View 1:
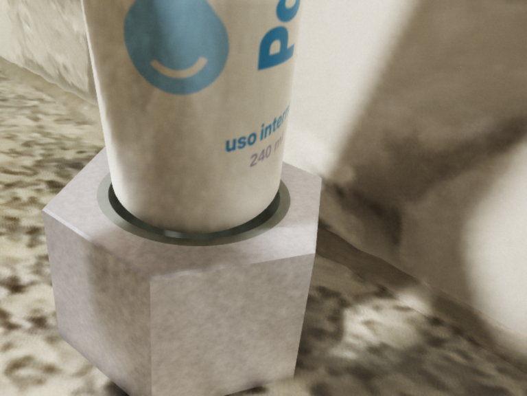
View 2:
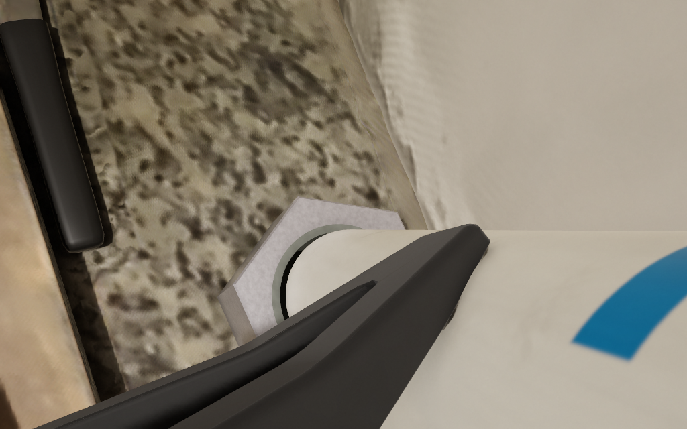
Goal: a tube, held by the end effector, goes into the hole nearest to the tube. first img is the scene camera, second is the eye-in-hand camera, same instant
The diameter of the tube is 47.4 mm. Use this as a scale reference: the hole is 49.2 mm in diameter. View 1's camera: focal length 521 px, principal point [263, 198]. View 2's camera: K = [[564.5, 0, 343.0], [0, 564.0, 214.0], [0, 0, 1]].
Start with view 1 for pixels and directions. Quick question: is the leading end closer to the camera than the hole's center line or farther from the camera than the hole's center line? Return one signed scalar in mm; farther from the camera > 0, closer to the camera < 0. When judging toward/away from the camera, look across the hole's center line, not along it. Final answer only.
-0.1
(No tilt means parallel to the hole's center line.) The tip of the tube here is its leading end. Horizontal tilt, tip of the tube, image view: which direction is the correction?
Left
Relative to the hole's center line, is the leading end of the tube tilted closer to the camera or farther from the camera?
Farther
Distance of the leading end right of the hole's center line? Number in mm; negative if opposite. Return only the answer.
0.2
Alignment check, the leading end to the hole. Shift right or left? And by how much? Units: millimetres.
0.2 mm left
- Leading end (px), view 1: [197, 170]
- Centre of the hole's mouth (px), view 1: [196, 190]
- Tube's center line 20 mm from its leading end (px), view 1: [196, 113]
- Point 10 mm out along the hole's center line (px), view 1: [197, 159]
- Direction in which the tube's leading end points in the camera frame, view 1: [-0.08, 0.71, 0.70]
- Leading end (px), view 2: [350, 294]
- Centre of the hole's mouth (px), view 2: [344, 295]
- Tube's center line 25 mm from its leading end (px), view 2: [367, 302]
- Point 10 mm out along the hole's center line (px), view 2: [353, 292]
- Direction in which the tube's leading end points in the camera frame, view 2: [-0.20, 0.02, 0.98]
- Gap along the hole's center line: 6.5 mm
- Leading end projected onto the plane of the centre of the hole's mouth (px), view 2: [344, 296]
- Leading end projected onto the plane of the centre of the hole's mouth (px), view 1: [196, 190]
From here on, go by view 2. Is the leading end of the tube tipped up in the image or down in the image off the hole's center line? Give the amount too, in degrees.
10° up
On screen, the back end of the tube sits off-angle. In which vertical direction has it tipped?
Down
